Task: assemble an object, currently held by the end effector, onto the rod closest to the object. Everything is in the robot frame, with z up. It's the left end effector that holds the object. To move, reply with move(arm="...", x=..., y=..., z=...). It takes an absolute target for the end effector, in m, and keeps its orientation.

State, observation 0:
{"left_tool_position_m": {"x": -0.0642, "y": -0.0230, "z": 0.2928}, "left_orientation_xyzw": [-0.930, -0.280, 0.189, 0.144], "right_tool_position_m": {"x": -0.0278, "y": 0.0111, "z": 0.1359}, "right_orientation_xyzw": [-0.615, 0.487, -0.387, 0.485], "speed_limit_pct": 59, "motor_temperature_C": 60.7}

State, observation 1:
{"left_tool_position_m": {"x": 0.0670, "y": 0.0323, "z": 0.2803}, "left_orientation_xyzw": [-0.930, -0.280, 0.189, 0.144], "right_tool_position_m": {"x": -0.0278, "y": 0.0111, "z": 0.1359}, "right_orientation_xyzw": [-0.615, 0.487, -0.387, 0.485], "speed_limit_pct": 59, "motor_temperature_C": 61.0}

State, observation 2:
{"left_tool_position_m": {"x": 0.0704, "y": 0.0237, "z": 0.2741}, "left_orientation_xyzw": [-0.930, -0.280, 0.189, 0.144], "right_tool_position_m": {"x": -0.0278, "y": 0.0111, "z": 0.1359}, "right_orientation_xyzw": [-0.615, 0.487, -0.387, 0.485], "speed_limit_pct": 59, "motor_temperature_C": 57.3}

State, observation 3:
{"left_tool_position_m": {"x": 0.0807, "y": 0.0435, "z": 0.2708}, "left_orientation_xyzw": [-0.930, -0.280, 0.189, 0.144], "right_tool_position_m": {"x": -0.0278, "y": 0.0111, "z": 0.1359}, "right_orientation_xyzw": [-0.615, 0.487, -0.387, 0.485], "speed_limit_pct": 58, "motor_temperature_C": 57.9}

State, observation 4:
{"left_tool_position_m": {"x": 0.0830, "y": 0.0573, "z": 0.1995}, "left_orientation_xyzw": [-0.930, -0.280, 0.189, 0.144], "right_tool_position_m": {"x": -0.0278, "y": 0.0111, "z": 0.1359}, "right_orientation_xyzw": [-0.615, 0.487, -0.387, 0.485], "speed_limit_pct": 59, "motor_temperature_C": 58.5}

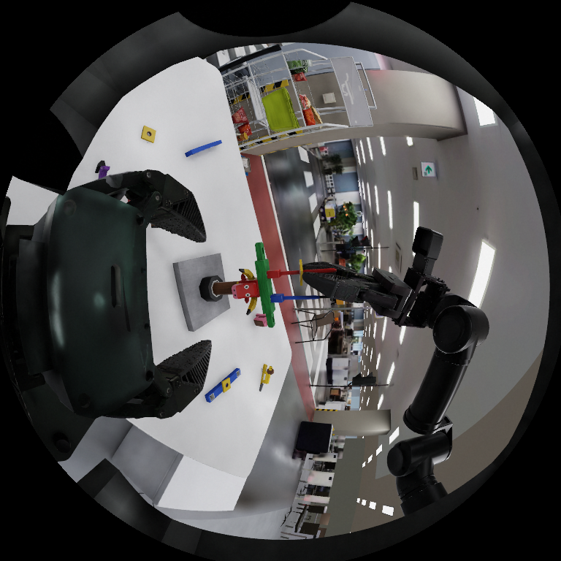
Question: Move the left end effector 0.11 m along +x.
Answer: move(arm="left", x=0.1930, y=0.0573, z=0.1995)
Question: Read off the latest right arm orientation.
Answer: [-0.615, 0.487, -0.387, 0.485]
